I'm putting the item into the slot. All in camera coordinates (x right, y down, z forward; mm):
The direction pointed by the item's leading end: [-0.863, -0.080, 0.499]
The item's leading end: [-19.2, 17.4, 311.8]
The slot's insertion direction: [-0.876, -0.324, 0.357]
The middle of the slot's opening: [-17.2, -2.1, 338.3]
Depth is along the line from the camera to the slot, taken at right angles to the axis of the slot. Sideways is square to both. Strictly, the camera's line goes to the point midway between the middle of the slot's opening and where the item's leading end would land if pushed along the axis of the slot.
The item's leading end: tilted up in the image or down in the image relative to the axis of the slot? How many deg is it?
13° down
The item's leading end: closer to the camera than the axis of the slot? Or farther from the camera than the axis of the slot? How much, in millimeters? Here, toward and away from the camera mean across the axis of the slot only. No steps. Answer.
22.2 mm closer
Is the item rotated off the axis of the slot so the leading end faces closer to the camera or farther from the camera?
farther
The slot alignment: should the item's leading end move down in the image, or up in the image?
up
